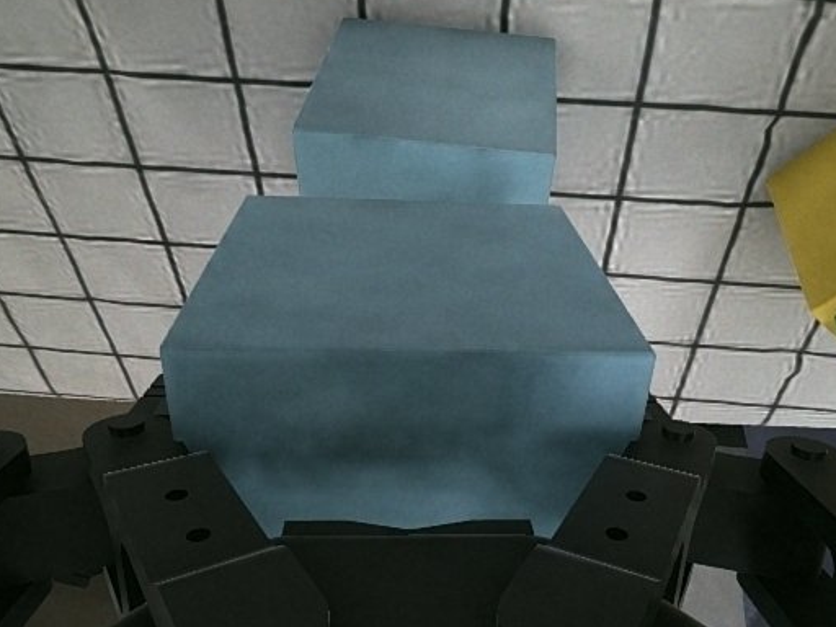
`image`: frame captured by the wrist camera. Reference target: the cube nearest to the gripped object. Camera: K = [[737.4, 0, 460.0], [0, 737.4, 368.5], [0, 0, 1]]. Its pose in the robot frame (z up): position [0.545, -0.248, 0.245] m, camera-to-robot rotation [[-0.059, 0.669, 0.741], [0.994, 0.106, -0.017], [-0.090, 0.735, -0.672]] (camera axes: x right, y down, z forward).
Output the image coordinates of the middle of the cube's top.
[420, 248]
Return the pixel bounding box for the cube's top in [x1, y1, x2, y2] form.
[288, 128, 557, 343]
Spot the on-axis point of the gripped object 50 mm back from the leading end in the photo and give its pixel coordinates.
[406, 466]
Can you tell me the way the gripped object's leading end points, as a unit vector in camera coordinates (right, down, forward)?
[-0.08, -0.50, 0.86]
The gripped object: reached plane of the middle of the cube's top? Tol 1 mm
no
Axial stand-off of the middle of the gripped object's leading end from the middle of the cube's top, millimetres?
49 mm
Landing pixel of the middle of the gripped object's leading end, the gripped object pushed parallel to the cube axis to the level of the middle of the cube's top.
[427, 220]
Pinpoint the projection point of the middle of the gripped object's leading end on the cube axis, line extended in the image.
[395, 369]
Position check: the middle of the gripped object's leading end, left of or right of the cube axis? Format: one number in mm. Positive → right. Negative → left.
0
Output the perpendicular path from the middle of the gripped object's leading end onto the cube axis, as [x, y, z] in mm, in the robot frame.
[10.8, -1.9, 0.0]
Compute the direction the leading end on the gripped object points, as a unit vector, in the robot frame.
[0.31, -0.15, -0.94]
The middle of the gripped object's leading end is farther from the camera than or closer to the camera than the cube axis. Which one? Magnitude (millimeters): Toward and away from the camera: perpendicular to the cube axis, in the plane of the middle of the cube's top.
closer, 11 mm
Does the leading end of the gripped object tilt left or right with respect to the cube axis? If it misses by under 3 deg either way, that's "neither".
left
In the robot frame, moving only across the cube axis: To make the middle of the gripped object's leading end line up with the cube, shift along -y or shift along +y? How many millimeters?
-y, 2 mm
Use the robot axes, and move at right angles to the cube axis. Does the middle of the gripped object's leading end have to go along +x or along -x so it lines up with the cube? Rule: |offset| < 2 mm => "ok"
+x
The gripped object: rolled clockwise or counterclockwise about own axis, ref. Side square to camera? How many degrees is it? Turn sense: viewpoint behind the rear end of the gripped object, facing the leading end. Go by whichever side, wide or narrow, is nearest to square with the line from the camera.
clockwise, 2.7 deg
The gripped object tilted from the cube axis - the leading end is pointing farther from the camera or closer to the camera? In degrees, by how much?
farther, 19.2 deg
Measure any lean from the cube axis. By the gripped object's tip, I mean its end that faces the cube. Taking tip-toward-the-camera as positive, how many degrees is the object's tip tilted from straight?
-19.2 degrees
